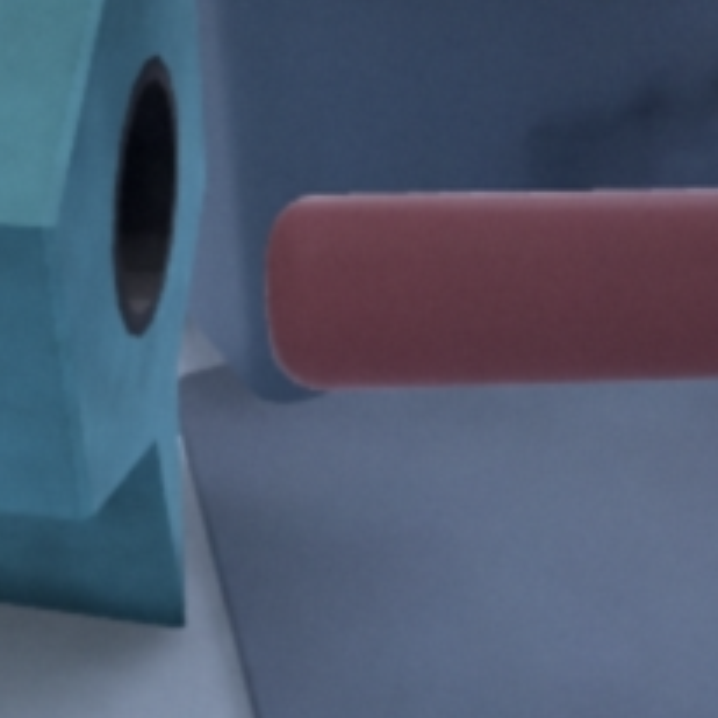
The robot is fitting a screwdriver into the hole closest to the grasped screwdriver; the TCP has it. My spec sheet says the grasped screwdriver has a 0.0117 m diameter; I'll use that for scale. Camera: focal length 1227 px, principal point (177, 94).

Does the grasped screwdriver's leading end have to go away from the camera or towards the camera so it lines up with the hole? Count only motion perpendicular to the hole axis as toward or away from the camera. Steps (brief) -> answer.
Leading end at (271, 293), hole at (149, 195)
Gap along the axis ≈ 9.3 mm
Pushed straight in, it lands at (124, 280)
Its miss has a component of 18.1 px towards the camera
Scale that way ≈ 3.51 px/mm
Offset = 18.1 / 3.51 = 5.2 mm
So: Away

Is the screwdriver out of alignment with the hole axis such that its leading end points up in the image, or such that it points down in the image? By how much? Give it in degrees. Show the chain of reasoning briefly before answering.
Leading end at (271, 293)
20 mm back along its center line: (611, 288)
If it were straight, that would be at (612, 321)
The difference has a component of 33.6 px up in the image
At about 17.33 px/mm, that's 33.6 / 17.33 = 1.9 mm
Its back end leans asin(1.9 / 20) = 5° that way, so its leading end points down in the image
So: Down, 5 degrees

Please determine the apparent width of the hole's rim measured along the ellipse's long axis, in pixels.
236 px

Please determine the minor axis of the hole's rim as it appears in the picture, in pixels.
53 px

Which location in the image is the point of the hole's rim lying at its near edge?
(120, 188)

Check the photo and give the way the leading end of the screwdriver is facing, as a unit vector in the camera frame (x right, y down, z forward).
[-0.98, 0.05, 0.19]
